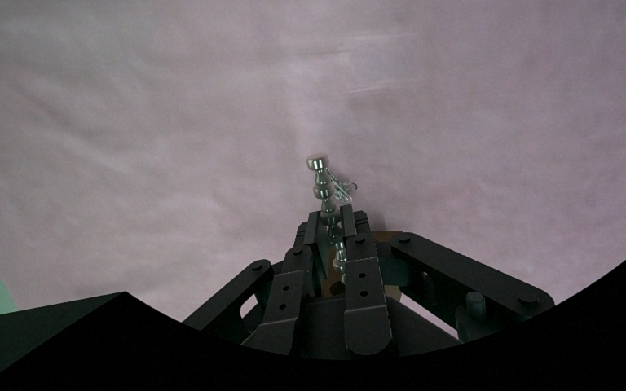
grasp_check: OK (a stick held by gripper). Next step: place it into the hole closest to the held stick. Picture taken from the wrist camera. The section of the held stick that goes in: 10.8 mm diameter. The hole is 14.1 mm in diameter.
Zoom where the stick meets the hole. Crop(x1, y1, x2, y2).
crop(290, 220, 400, 330)
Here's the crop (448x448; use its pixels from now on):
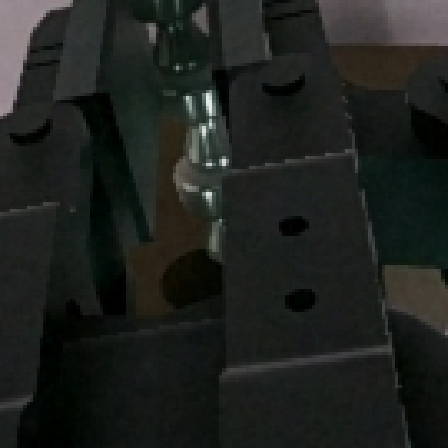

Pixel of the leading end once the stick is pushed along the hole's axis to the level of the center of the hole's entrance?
(239, 264)

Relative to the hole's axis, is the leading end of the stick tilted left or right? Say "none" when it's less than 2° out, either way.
none

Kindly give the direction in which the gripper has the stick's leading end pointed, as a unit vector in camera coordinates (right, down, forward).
[0.26, 0.89, 0.37]

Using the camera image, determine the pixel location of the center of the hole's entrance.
(204, 278)

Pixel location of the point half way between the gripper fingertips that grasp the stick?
(180, 34)

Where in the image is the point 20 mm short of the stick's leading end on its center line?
(206, 141)

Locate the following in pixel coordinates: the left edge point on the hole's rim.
(159, 290)

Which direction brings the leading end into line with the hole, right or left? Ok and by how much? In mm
Left, 5.7 mm

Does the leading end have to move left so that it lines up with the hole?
Yes

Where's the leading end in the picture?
(235, 249)

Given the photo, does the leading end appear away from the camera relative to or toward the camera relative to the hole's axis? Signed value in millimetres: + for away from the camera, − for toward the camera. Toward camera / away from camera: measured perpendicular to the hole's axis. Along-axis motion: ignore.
+0.9

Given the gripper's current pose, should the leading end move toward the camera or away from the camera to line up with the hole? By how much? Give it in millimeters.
Toward, 0.9 mm
